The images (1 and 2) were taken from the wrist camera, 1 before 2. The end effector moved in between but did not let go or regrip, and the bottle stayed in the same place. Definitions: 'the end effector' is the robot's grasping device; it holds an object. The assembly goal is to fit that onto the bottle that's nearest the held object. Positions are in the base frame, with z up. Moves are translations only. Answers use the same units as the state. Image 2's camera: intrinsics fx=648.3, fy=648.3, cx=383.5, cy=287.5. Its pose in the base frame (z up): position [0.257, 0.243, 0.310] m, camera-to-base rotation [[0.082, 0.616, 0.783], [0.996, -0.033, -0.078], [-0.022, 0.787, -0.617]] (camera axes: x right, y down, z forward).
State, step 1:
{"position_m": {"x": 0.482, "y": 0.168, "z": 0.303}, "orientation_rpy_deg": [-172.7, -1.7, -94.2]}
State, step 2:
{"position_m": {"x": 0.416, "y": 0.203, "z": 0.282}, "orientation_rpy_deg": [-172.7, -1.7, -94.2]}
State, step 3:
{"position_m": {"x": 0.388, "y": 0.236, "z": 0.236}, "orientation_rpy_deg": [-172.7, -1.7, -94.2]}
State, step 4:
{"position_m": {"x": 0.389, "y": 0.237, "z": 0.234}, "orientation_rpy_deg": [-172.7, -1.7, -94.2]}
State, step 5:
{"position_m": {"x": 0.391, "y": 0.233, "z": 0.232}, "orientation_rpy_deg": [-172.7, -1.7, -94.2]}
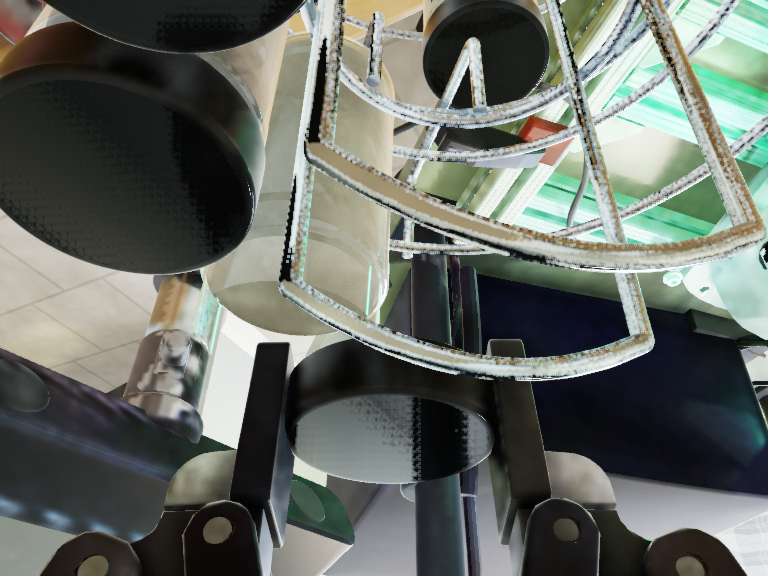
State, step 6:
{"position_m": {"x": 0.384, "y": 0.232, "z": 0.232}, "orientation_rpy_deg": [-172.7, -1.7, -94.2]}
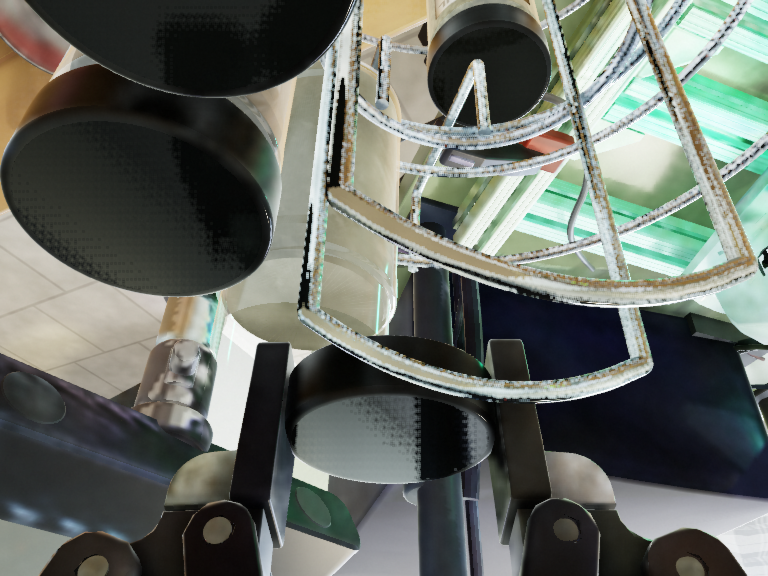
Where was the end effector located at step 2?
{"x": 0.416, "y": 0.203, "z": 0.282}

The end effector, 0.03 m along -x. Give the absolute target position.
{"x": 0.354, "y": 0.232, "z": 0.232}
